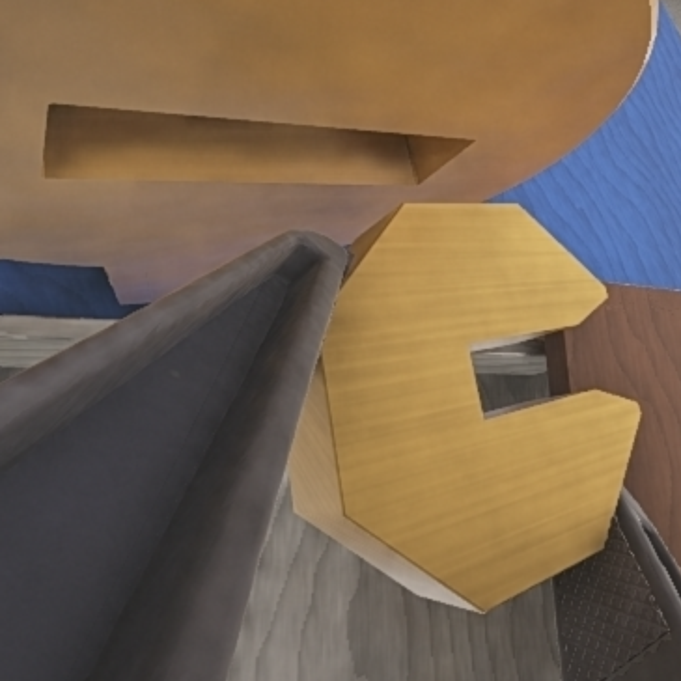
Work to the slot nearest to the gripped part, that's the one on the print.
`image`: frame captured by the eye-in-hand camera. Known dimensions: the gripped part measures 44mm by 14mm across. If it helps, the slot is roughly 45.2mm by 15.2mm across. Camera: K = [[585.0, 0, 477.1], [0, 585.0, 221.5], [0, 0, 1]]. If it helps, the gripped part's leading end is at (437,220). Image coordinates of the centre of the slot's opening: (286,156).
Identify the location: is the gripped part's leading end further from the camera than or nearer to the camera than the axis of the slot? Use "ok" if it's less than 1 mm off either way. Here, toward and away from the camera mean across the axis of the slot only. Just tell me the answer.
further

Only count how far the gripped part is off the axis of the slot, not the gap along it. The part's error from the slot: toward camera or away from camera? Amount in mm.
Away from camera, 12.5 mm.

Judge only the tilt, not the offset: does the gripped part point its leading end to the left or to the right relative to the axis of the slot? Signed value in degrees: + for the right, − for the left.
1.2

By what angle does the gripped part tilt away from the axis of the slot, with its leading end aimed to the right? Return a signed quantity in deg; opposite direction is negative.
1.2
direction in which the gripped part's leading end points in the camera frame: [-0.22, -0.94, 0.26]

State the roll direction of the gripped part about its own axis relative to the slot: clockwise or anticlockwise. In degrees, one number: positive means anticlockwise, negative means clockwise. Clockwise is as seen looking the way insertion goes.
1.5
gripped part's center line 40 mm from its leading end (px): (504,535)

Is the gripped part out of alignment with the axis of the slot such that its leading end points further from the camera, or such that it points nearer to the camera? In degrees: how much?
0.0°
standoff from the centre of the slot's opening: 7.5 mm

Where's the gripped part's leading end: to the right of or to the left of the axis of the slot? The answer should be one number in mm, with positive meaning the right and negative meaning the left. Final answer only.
16.6

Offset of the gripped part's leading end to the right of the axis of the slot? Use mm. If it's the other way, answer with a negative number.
16.6
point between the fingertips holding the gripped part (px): (457,399)
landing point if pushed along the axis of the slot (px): (425,170)
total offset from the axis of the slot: 20.8 mm
